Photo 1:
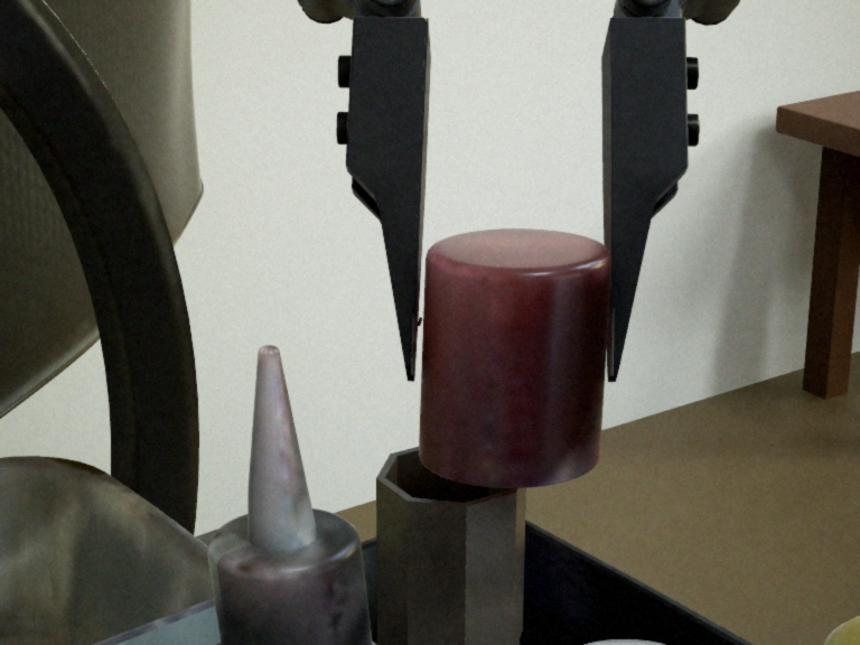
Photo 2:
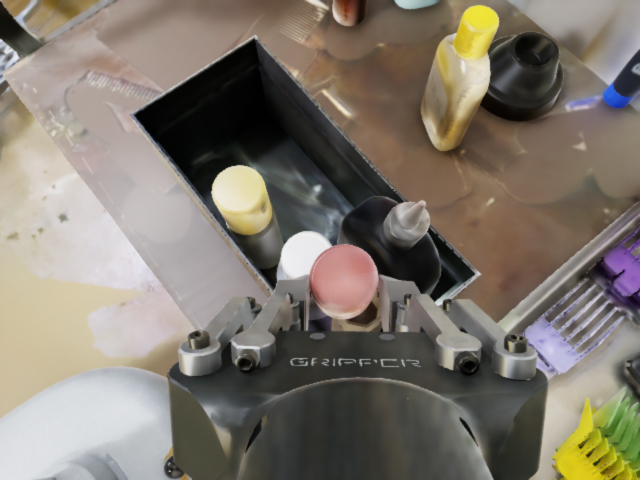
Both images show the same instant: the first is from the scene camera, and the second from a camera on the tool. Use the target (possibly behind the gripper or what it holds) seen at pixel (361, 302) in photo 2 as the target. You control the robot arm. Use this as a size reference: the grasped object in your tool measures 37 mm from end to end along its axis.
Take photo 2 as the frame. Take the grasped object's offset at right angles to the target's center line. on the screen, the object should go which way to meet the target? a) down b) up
a

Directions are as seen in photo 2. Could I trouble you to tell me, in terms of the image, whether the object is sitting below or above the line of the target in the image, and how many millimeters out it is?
Above, 5.9 mm

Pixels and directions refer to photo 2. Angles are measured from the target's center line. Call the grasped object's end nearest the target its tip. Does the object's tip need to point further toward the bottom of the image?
Yes

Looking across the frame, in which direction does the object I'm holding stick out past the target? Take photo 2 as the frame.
To the left.
